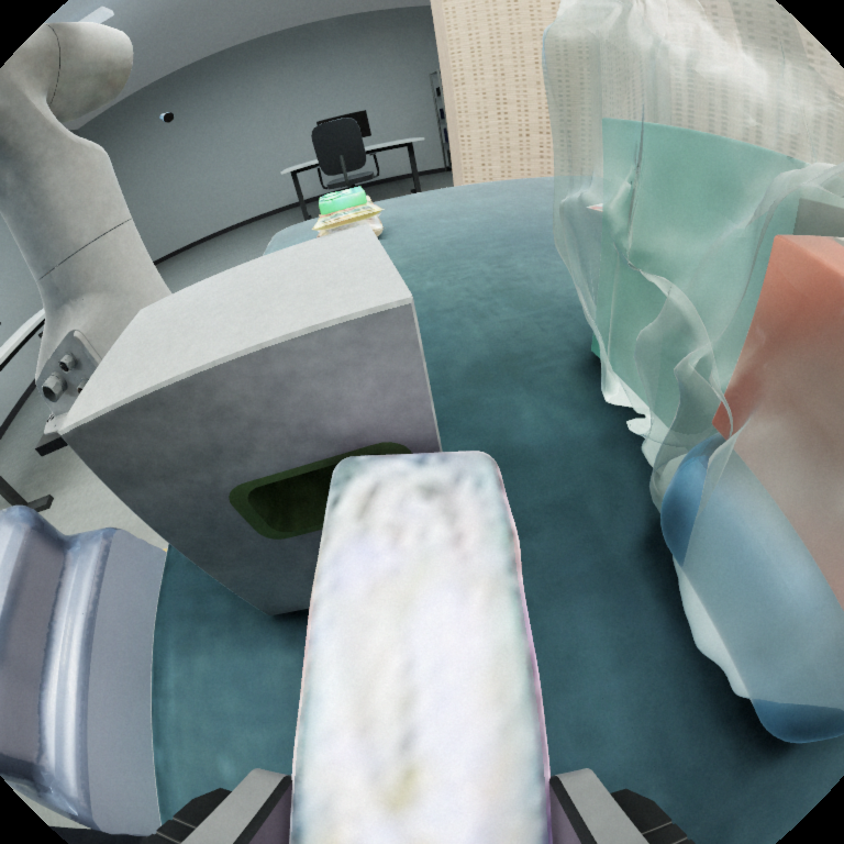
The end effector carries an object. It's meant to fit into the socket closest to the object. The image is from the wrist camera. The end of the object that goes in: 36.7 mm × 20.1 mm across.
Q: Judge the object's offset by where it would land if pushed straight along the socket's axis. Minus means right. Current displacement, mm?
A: -22.1 mm
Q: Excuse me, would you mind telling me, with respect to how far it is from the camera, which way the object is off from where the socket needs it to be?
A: Too near the camera
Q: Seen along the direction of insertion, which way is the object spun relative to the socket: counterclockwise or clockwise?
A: It's spun clockwise.
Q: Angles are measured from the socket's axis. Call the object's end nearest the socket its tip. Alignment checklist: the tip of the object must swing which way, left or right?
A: left
